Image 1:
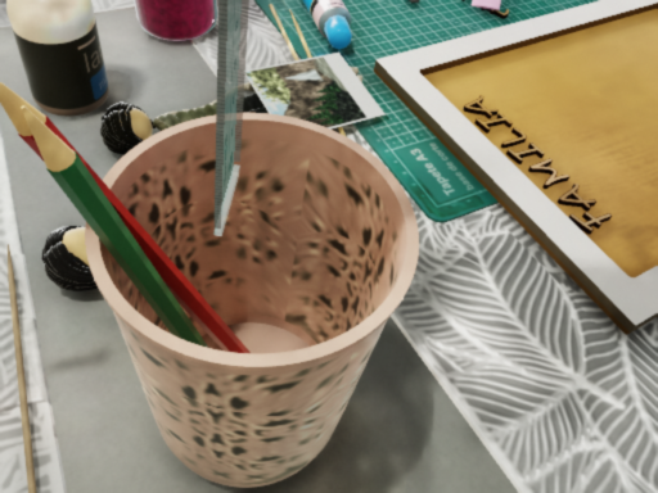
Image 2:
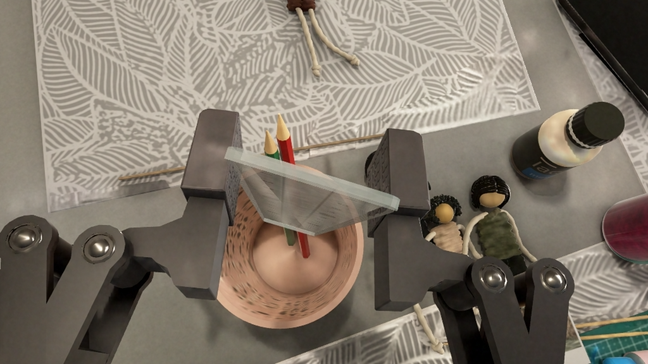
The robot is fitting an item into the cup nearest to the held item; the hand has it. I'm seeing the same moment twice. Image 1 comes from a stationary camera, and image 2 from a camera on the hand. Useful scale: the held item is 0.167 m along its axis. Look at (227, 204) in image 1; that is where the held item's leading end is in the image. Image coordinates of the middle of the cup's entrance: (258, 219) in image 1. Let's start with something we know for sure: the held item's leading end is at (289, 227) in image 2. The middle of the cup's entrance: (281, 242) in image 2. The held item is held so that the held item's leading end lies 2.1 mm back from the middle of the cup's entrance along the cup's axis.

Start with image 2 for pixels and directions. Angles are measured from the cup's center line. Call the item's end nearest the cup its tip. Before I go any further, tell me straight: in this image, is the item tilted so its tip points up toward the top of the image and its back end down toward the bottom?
Yes
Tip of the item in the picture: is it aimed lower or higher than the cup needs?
higher
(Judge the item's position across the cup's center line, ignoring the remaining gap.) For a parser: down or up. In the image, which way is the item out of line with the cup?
up
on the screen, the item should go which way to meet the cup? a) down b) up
a
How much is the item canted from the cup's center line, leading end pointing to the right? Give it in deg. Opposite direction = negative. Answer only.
-6
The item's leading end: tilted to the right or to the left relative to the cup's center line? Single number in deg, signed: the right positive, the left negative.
-6
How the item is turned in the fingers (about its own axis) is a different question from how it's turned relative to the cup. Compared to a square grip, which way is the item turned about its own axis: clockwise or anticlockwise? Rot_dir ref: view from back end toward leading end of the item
Clockwise
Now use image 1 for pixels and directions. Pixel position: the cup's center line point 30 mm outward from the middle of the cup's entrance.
(262, 139)
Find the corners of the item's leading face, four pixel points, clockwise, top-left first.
(233, 173), (239, 174), (220, 239), (214, 238)
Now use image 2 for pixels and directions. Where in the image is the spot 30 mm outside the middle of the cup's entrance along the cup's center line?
(275, 238)
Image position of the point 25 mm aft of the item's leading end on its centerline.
(290, 224)
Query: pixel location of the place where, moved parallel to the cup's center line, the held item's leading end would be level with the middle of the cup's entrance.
(289, 227)
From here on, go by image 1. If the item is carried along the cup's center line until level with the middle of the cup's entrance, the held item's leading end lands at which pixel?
(227, 209)
